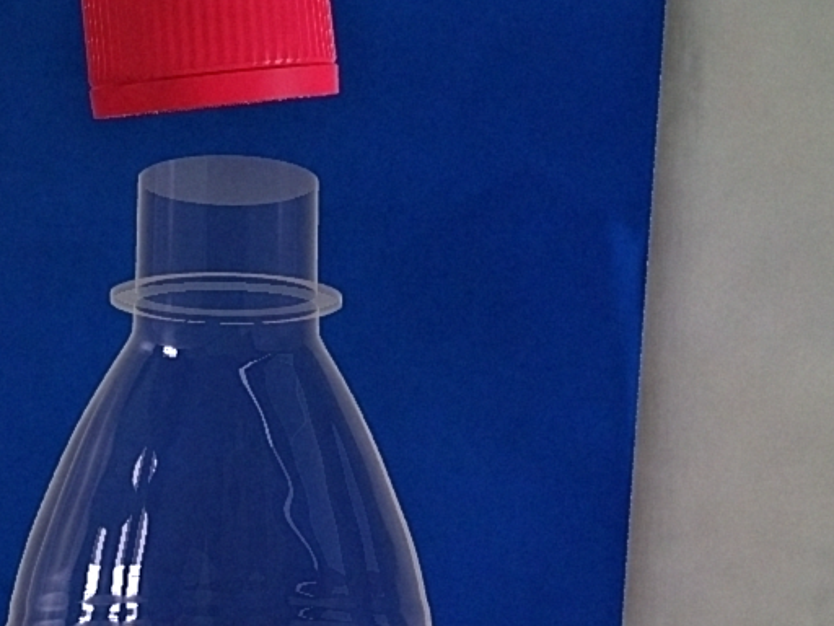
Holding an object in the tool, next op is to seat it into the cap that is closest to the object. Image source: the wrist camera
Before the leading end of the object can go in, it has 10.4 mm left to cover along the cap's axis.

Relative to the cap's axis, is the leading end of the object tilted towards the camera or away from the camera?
Away
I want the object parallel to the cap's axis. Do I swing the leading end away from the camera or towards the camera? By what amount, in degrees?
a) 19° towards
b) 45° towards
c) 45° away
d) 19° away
a
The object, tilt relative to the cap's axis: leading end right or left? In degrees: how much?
Right, 7°
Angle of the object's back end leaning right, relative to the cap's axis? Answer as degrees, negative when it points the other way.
-7
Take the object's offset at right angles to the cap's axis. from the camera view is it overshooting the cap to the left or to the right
to the right
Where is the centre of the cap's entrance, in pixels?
(216, 105)
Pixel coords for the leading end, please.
(228, 181)
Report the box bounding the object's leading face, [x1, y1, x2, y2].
[138, 154, 318, 205]
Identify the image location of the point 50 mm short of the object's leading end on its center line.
(221, 540)
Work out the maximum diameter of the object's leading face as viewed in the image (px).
180 px
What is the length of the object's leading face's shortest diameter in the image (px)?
50 px
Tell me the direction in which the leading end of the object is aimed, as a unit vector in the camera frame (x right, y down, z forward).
[0.02, -1.00, 0.10]
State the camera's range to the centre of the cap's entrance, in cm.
16.4 cm
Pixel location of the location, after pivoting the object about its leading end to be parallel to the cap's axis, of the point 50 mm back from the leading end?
(262, 519)
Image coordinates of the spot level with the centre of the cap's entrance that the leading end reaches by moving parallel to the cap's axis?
(220, 105)
